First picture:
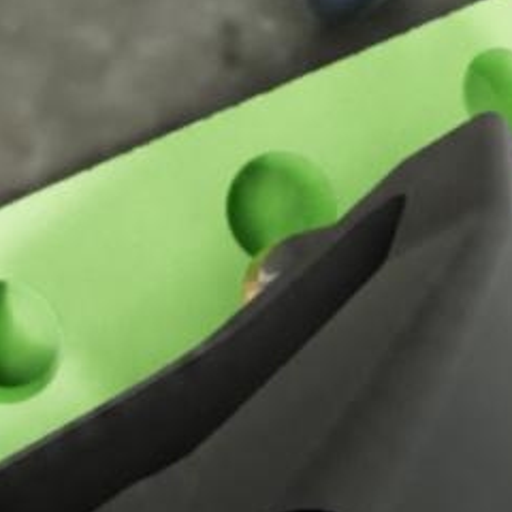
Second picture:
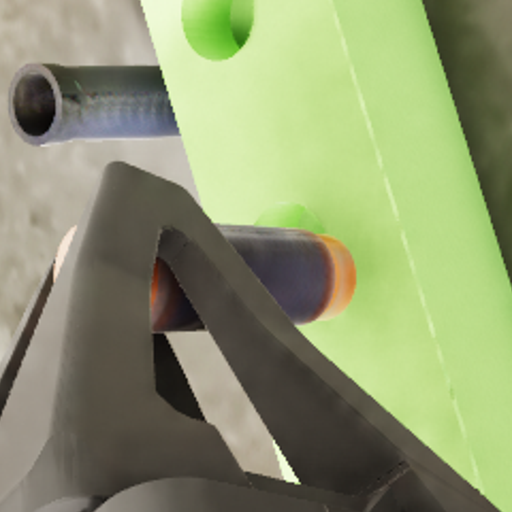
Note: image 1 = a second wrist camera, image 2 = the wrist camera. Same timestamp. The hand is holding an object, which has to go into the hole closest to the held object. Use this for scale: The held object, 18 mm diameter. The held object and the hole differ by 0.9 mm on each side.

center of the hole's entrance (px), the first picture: [282, 208]
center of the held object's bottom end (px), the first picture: [289, 294]
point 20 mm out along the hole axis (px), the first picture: [325, 198]
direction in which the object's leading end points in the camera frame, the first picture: [-0.46, 0.25, 0.85]
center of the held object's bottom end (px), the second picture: [322, 277]
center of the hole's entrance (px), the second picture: [288, 249]
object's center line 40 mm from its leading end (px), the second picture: [171, 276]
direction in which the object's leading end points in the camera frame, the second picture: [0.66, 0.00, 0.75]
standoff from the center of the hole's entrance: 8 mm
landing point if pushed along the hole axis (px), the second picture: [346, 271]
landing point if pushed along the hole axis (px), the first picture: [273, 292]
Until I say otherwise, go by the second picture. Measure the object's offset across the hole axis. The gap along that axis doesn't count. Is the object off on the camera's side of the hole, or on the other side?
the camera's side
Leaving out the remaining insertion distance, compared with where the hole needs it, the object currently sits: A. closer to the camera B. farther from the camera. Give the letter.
A
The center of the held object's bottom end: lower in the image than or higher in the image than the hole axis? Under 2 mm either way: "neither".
lower
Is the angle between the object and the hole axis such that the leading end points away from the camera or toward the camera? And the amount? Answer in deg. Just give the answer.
toward, 1°
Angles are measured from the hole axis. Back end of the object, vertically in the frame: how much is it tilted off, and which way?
9°, up
